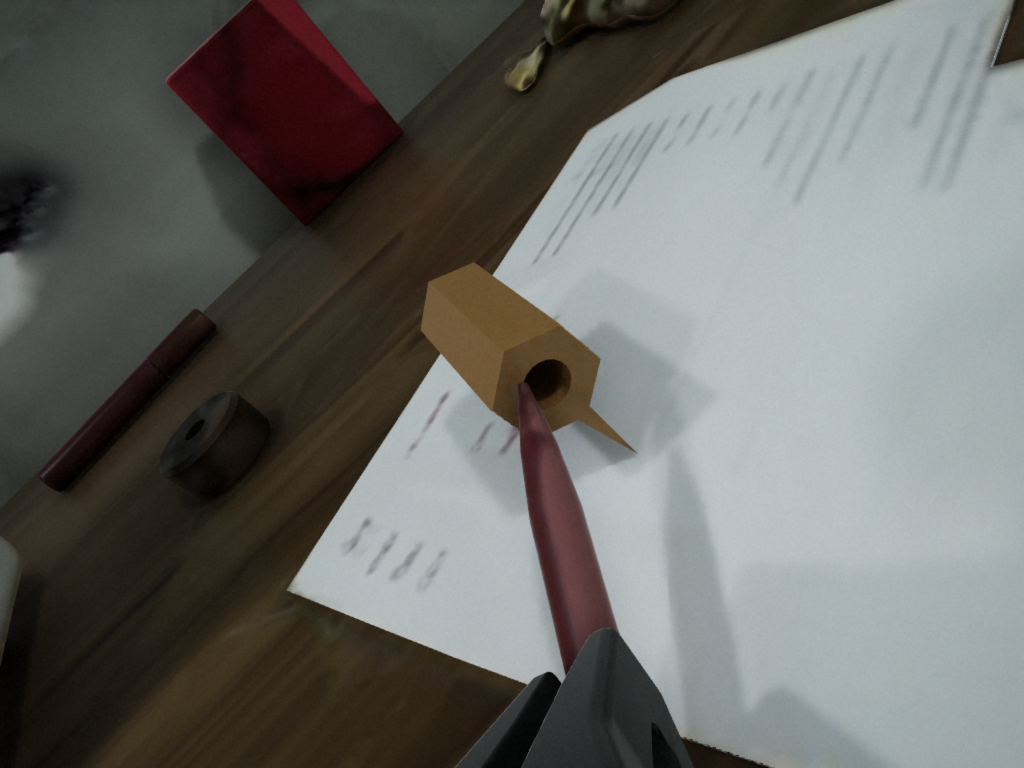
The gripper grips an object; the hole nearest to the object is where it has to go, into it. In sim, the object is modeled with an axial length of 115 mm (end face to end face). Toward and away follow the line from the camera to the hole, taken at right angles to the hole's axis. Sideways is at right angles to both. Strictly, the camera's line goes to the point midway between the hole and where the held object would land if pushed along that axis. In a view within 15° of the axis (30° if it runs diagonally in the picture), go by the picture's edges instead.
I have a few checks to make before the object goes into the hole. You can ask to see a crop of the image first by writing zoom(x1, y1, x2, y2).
zoom(410, 310, 660, 560)
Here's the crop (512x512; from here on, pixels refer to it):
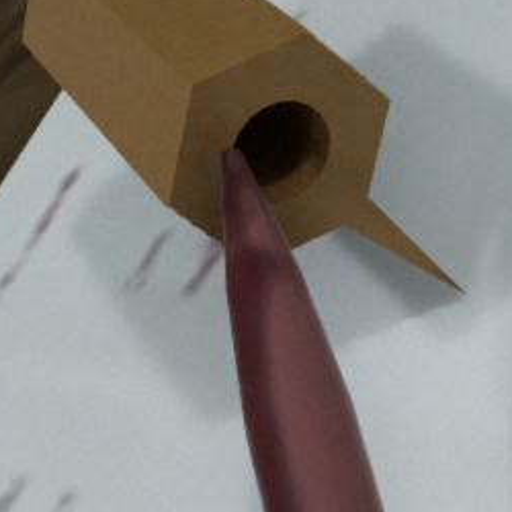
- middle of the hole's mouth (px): [281, 152]
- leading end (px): [229, 150]
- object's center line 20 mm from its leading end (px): [274, 322]
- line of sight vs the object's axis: 49.0°
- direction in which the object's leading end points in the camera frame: [-0.18, -0.73, 0.66]
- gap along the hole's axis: 1.6 mm
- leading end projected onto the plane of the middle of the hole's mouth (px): [223, 144]
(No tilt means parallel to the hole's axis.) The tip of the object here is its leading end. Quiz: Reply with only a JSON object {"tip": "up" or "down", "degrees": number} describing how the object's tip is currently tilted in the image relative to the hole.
{"tip": "up", "degrees": 23.4}
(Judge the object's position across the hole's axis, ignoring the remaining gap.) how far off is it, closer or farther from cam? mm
closer, 5.2 mm
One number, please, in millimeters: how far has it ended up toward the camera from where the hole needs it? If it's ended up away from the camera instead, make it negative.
+5.2 mm
